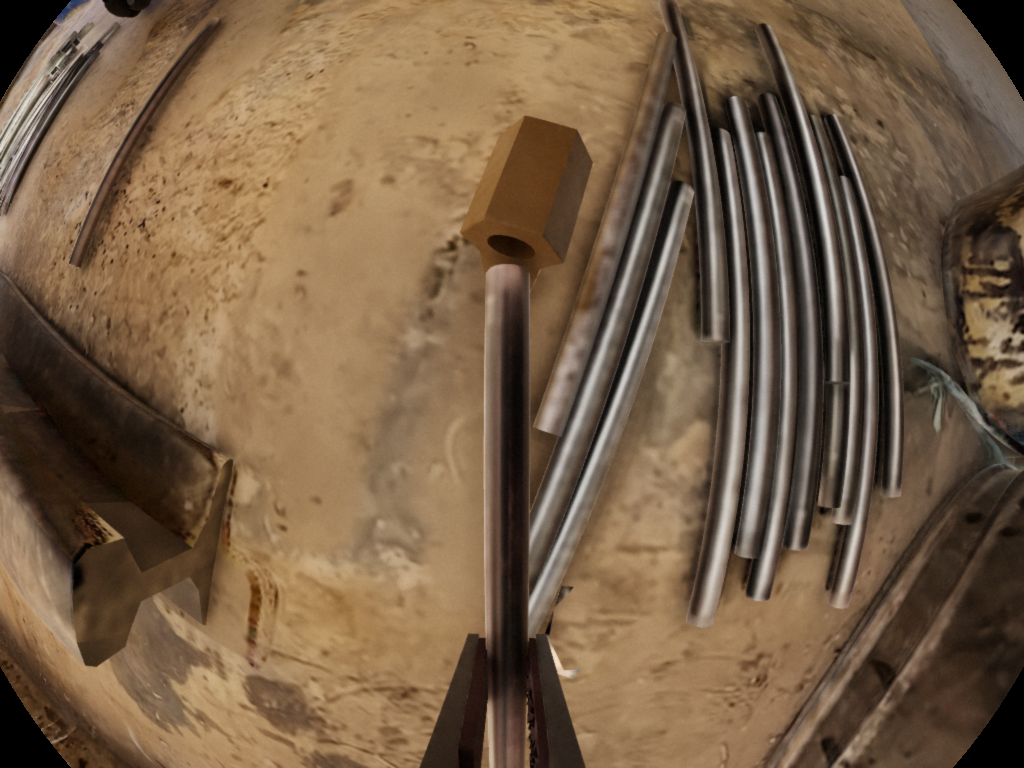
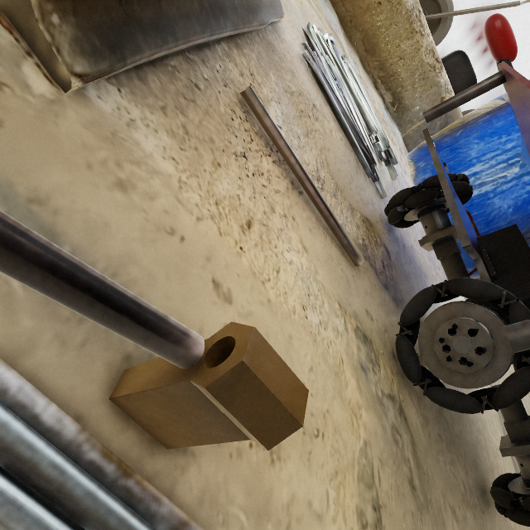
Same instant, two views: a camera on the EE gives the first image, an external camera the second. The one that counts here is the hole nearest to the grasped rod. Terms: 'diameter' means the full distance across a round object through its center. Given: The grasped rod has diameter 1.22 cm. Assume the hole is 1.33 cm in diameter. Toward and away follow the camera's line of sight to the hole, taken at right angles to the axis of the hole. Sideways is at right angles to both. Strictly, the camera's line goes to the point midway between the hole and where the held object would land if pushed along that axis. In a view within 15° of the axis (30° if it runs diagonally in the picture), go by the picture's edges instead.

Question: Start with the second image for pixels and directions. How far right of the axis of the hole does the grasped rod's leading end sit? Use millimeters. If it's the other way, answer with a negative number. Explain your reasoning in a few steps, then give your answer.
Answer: Leading end at [192, 352], hole at [219, 351]
Gap along the axis ≈ 3.4 mm
Pushed straight in, it lands at [198, 358]
Its miss has a component of 19.5 px left
Scale that way ≈ 3.07 px/mm
Offset = 19.5 / 3.07 = 6.4 mm
So: -6.4

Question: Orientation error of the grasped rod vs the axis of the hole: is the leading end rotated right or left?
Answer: right

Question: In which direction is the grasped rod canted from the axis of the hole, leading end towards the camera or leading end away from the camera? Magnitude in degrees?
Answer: 12 deg away

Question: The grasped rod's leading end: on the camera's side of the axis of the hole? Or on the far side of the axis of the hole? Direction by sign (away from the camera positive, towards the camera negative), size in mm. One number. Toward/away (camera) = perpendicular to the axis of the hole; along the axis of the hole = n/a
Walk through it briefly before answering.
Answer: The second image: leading end at [192, 352], hole at [219, 351]
The first image: leading end at [507, 270], hole at [511, 247]
Let g be the gap along the axis, d the offset away from the second image's camera, and s the offset to the right in the second image
s ≈ -6.4 mm
In the second image it looks 6.1 mm out along the axis: 0.87 g + 0.49 d + 0.01 s = 6.1
In the first image it looks 1.2 mm across the axis (right is positive): -0.6 d - 0.8 s = 1.2
Solving: g = 3.4 mm, d = 6.5 mm
So: 6.5
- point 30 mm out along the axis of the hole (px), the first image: [476, 354]
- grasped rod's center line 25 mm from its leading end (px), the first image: [507, 357]
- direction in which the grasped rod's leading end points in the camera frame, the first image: [0.00, -1.00, 0.09]
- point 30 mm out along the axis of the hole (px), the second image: [159, 288]
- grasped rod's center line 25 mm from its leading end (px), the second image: [135, 319]
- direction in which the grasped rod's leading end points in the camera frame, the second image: [0.58, 0.53, 0.62]
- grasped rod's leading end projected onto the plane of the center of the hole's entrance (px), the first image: [511, 260]

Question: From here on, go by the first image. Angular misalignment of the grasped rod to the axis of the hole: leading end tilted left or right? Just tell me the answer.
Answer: left

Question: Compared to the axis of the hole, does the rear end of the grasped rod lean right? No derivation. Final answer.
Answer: yes
